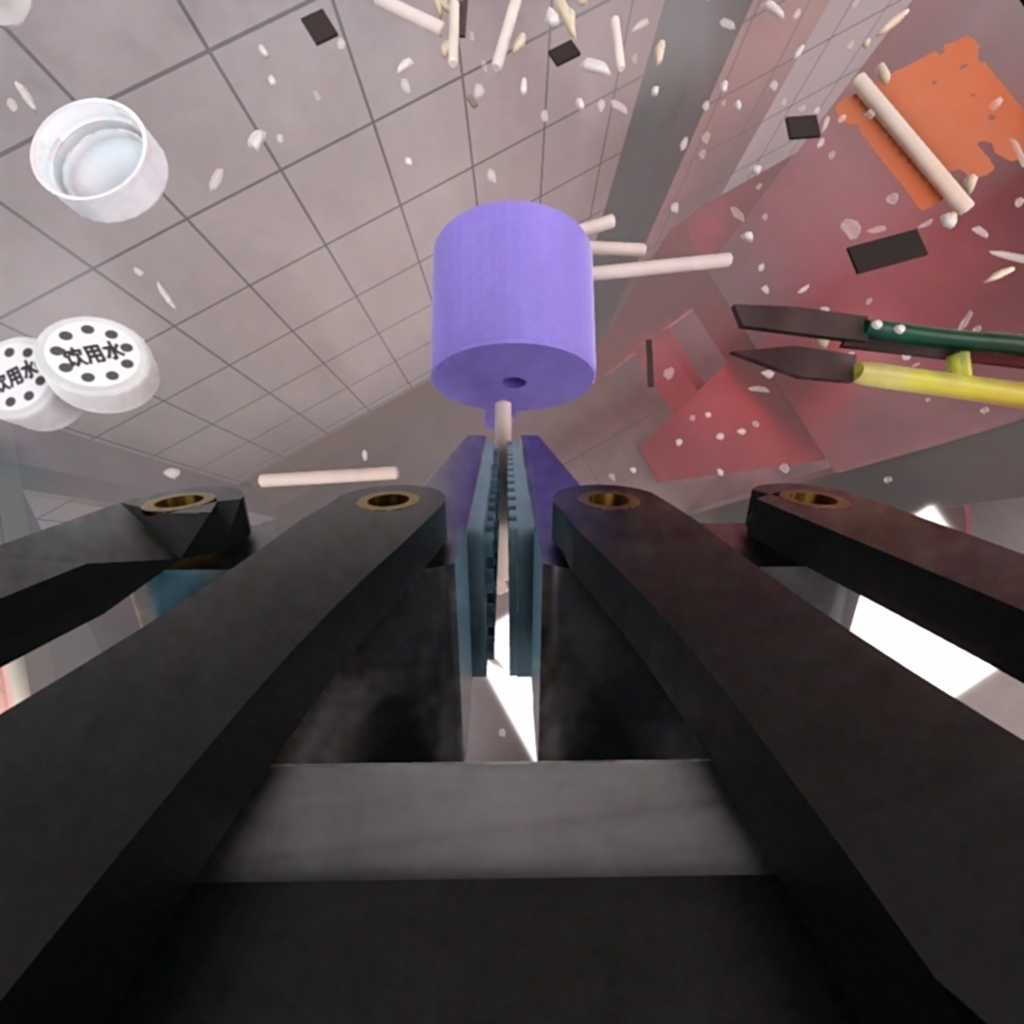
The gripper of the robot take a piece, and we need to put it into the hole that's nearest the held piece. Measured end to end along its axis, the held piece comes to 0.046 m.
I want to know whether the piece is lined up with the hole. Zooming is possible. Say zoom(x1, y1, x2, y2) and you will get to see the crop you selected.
zoom(380, 330, 590, 540)
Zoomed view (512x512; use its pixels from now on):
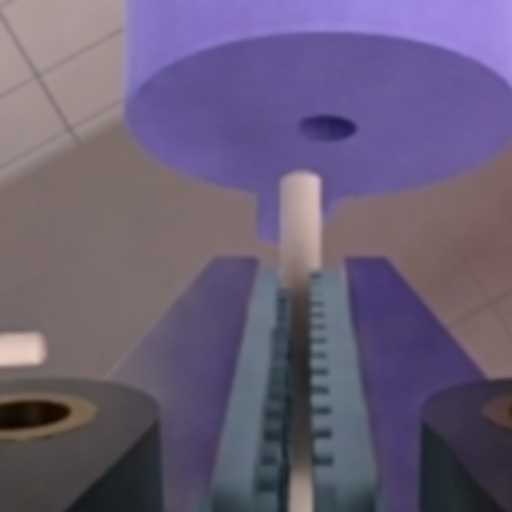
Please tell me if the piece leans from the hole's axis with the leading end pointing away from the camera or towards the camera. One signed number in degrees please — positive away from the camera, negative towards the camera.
-5
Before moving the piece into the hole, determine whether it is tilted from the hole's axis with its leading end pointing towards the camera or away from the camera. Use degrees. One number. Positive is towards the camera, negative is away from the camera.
5
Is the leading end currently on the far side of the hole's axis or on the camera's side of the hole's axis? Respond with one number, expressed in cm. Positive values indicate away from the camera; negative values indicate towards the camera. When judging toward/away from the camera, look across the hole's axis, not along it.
0.00
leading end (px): [300, 175]
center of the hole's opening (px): [324, 129]
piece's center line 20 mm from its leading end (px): [301, 362]
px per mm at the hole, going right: 9.3
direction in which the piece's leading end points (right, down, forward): [-0.01, -1.00, 0.04]
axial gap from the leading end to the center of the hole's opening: 0.51 cm
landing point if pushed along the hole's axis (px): [300, 129]
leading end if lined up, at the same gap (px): [325, 175]
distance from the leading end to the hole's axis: 0.26 cm
